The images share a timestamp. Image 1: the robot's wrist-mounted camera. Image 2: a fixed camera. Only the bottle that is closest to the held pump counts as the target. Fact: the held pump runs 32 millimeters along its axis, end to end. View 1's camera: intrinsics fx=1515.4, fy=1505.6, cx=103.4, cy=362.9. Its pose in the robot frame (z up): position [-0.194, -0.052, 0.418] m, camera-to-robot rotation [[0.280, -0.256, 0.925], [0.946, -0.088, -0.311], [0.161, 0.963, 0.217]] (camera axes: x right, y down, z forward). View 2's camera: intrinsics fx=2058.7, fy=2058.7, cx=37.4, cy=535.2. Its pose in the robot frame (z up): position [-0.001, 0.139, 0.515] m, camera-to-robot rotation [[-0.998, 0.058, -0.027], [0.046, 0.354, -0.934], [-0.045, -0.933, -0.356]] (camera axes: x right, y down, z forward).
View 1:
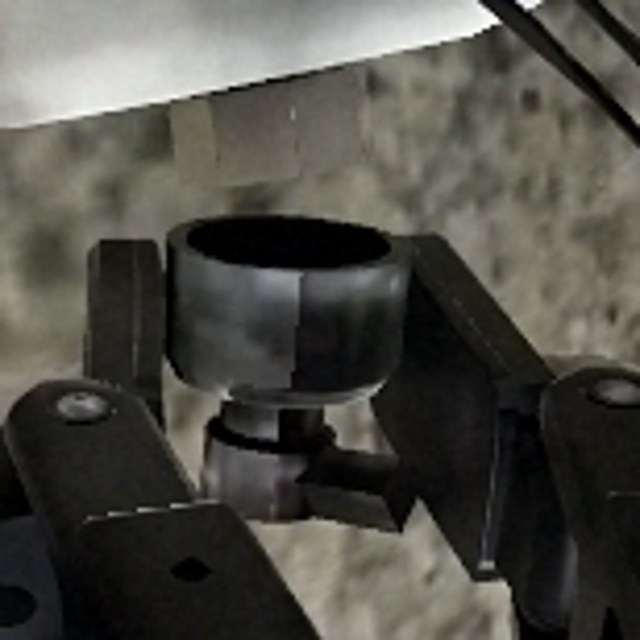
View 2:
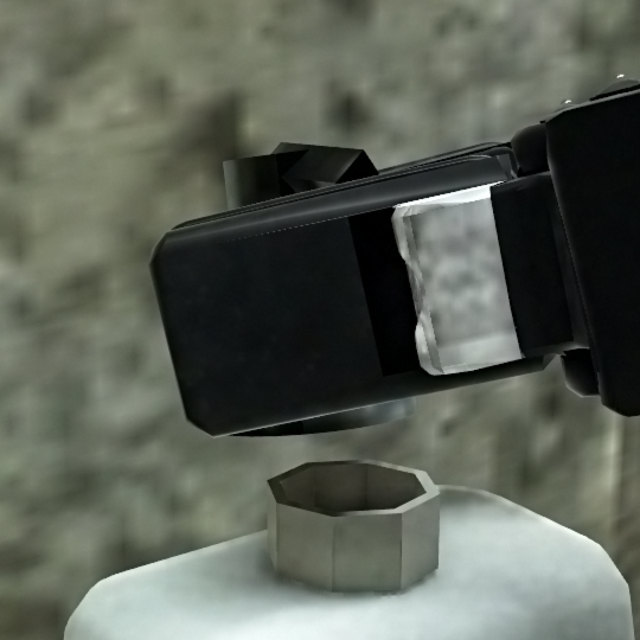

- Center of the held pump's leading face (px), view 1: [288, 236]
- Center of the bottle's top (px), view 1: [277, 169]
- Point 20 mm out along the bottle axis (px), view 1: [304, 360]
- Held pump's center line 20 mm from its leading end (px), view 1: [271, 412]
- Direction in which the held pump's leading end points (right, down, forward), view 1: [0.04, -0.93, -0.36]
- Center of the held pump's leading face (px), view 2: [311, 423]
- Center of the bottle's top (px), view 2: [352, 487]
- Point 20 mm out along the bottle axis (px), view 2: [353, 316]
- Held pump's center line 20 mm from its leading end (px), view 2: [290, 246]
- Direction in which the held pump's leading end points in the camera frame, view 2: [0.14, 0.98, 0.13]
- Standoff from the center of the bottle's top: 7.6 mm
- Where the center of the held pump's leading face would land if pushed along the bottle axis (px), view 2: [311, 487]
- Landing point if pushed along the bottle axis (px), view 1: [278, 164]
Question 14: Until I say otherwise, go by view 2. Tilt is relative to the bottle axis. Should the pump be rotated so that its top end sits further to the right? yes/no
yes
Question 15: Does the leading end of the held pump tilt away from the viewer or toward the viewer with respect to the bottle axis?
Toward
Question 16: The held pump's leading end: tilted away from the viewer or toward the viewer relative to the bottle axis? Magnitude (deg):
13° toward
